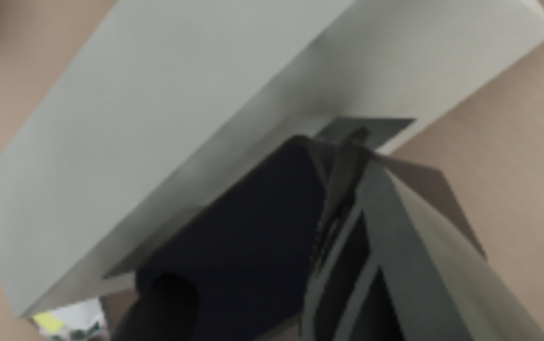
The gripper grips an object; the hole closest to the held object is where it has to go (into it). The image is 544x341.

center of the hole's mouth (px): (268, 194)
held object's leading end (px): (290, 212)
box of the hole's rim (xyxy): [98, 115, 418, 280]
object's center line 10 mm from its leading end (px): (306, 252)
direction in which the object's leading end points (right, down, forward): [-0.37, -0.86, 0.35]
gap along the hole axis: 6.0 mm
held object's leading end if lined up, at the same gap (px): (280, 217)
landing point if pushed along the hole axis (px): (277, 190)
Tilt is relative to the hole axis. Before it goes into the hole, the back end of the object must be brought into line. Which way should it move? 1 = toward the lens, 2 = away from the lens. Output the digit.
2
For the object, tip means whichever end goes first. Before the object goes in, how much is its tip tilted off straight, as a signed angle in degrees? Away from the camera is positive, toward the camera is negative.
+9°
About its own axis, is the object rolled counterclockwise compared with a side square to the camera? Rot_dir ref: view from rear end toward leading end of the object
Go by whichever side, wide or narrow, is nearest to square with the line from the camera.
yes
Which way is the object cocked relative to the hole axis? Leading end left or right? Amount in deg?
right, 7°
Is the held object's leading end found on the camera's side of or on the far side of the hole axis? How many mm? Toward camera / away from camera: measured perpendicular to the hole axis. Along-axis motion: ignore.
Unclear from this view: probably between 6.0 mm to the camera's side and 5.0 mm to the far side. I'd look again from closer, or from another side.
